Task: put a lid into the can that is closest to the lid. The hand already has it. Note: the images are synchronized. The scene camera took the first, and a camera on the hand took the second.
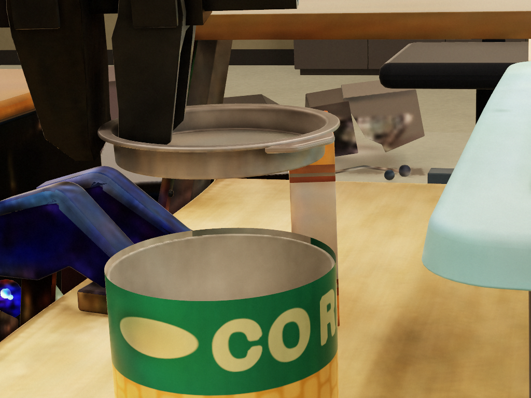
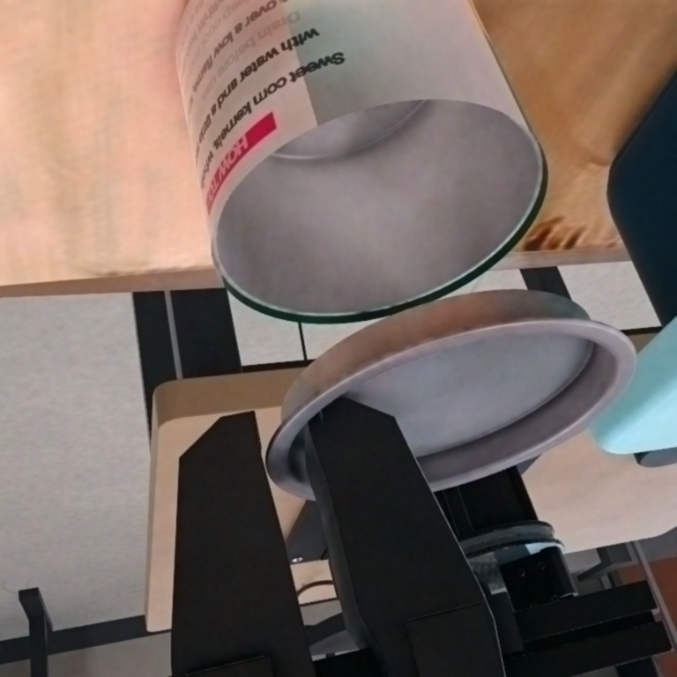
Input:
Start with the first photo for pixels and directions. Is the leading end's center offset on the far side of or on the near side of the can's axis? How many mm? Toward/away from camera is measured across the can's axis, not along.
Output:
Near side, 5 mm

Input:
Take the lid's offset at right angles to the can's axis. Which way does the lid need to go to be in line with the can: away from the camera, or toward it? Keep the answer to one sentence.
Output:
It needs to go away from the camera.

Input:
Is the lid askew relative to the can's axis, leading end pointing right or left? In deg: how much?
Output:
0°

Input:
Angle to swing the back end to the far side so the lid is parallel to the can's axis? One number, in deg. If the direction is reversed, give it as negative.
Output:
-1

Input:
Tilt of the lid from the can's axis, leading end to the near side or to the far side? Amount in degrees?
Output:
Near side, 1°

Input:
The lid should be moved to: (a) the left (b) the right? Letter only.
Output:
a

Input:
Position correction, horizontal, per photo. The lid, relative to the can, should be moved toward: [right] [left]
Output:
Left
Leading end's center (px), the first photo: [219, 155]
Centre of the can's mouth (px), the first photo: [220, 266]
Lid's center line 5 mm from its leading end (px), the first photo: [219, 137]
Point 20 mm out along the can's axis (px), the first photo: [217, 198]
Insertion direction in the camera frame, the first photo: [0.04, 0.97, 0.26]
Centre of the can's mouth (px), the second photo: [379, 223]
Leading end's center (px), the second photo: [435, 383]
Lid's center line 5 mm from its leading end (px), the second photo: [443, 408]
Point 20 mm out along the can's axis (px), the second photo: [407, 309]
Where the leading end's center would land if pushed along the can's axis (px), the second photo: [387, 236]
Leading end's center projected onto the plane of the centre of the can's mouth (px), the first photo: [225, 272]
